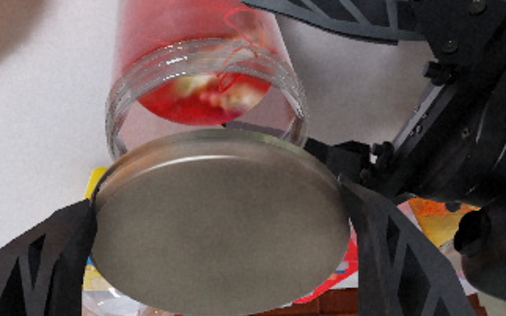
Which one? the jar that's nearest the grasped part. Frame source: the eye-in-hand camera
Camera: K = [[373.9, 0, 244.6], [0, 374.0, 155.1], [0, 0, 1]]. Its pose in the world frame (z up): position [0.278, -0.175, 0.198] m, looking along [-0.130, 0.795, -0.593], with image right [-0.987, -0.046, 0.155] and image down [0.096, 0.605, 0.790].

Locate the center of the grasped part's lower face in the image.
(220, 229)

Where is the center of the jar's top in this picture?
(212, 147)

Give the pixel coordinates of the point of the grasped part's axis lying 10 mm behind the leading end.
(219, 254)

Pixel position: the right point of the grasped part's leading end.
(345, 221)

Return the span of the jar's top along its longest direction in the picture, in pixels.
205

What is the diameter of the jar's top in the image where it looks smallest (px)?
130

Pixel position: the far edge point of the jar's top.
(218, 198)

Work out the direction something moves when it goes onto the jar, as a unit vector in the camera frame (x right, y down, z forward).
[-0.16, -0.79, 0.59]

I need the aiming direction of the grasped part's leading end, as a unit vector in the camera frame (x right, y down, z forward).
[-0.05, -0.64, 0.77]

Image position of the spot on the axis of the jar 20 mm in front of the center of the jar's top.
(217, 187)

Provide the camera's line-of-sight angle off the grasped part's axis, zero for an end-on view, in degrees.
51

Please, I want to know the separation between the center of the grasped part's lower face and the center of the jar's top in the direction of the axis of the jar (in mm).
40

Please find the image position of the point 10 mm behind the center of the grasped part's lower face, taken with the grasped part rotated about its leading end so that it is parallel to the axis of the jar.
(223, 257)

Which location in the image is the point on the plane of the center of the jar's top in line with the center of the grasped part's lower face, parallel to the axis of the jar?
(208, 140)

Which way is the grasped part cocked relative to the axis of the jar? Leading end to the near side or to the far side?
far side

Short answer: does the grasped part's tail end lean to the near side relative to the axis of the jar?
yes

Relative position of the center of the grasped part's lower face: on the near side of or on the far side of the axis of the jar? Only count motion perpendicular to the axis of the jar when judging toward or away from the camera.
near side

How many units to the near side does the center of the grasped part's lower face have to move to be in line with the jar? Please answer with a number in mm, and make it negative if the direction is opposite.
-5

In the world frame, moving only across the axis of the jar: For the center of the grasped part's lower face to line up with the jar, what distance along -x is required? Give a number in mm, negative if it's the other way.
1

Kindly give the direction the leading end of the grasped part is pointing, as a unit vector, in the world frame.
[-0.12, 0.23, -0.97]

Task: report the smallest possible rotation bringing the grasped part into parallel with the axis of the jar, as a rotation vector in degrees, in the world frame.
[-13, -7, 0]

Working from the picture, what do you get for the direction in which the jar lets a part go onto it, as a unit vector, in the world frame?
[0.00, 0.00, -1.00]

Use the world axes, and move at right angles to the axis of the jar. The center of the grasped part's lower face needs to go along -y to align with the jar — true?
no

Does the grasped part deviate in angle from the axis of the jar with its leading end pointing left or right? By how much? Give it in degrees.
6 deg right

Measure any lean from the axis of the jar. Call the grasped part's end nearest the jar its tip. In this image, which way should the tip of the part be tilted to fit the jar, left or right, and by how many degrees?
Left, 6 degrees

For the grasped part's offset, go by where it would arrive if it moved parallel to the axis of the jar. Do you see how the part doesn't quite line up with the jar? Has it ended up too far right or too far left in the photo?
It's ended up too far left.

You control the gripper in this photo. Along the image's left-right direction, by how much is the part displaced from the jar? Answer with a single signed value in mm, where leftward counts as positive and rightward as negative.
+1 mm
